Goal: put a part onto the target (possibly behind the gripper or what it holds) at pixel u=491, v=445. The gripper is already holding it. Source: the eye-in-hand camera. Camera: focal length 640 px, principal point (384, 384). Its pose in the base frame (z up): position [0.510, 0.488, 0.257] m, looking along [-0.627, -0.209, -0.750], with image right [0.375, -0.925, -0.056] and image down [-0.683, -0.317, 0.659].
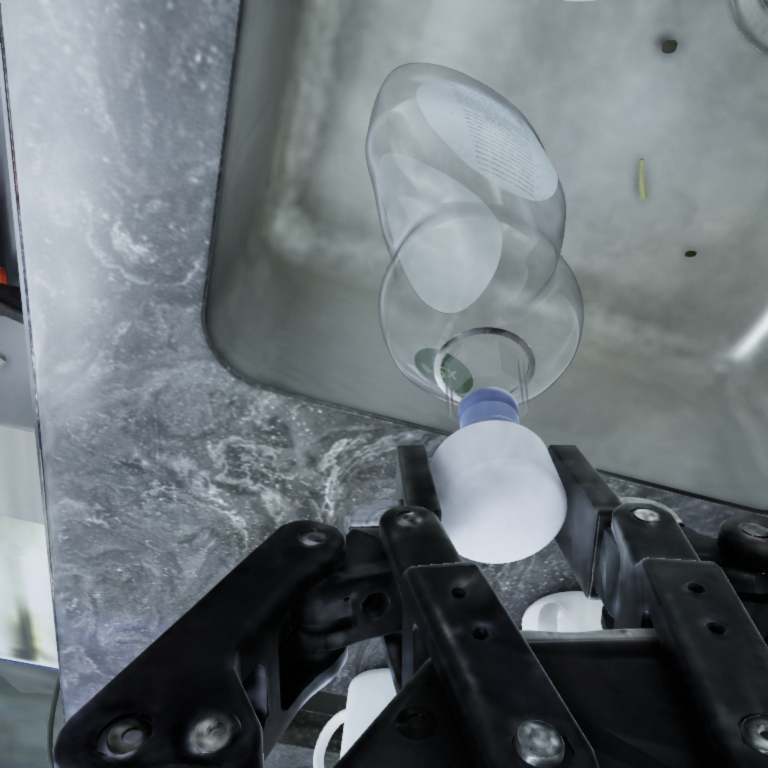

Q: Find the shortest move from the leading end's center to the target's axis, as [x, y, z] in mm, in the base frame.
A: [-2.6, -3.1, 0.0]
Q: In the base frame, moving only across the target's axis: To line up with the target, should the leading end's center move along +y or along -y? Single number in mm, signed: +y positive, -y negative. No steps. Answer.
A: -3.1
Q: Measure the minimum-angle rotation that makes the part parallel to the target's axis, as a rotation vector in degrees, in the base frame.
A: [0, -15, 0]
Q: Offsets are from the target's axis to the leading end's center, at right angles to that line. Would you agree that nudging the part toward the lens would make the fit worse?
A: Yes
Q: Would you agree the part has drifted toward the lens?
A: Yes
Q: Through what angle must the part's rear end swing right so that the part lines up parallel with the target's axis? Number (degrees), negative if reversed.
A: -7
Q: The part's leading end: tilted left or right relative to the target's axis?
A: Left
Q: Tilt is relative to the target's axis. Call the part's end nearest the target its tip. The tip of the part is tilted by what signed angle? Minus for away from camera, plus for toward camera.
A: -13°
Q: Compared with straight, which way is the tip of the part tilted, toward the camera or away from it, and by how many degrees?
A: Away from the camera, 13°
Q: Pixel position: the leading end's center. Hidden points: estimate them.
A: (489, 472)
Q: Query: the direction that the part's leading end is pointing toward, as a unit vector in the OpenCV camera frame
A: [-0.03, -0.46, 0.89]
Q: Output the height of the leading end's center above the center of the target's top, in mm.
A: 12.9 mm
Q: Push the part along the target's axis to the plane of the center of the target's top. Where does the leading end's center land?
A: (486, 436)
